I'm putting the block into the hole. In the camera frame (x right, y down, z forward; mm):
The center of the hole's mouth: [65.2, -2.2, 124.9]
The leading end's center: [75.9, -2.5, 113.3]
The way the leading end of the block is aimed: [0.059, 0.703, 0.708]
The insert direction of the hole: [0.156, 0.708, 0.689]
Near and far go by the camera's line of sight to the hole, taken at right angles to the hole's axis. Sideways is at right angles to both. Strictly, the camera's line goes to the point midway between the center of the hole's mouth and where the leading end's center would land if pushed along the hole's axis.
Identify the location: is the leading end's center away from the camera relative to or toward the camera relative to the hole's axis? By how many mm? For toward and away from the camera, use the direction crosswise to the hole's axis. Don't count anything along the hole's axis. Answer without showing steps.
0.2 mm toward
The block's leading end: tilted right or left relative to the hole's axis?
left
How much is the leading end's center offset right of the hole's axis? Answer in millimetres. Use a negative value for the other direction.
14.4
